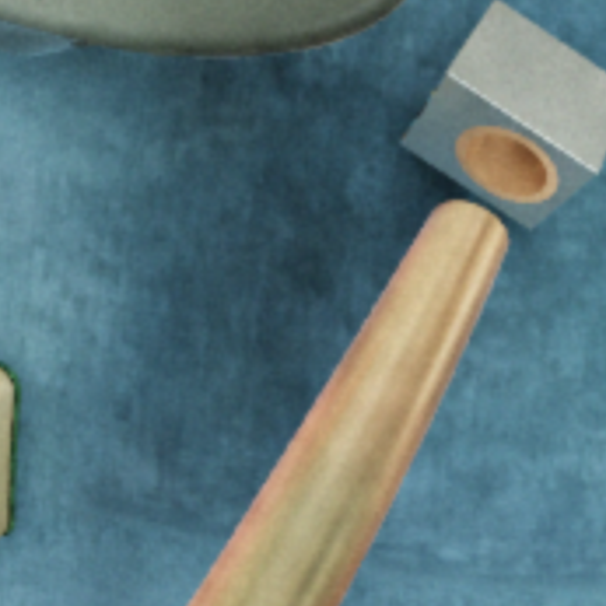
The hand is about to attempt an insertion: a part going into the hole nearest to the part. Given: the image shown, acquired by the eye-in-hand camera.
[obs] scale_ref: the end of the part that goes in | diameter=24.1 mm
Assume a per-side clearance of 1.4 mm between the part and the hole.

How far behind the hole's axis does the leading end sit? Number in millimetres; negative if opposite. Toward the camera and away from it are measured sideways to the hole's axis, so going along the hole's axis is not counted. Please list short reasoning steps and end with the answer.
Leading end at (469, 231), hole at (506, 166)
Gap along the axis ≈ 29.1 mm
Pushed straight in, it lands at (509, 157)
Its miss has a component of 9.0 px toward the viewer
Scale that way ≈ 1.97 px/mm
Offset = 9.0 / 1.97 = 4.6 mm
Final answer: -4.6

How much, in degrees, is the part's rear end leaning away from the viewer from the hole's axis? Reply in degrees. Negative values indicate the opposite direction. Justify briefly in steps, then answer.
If it were straight, the part would be seen about 60° from end-on
It's seen about 48° from end-on
Its rear end leans 60 - 48 = 12° toward the viewer, so its leading end points away from the viewer
Final answer: -12

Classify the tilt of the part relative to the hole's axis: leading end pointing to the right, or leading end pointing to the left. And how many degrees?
2 degrees left

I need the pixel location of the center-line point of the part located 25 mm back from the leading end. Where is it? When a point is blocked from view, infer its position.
(436, 295)

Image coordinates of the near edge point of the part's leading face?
(483, 206)

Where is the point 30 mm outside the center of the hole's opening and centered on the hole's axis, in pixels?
(464, 241)

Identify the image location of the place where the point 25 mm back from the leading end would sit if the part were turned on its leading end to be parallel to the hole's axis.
(428, 303)
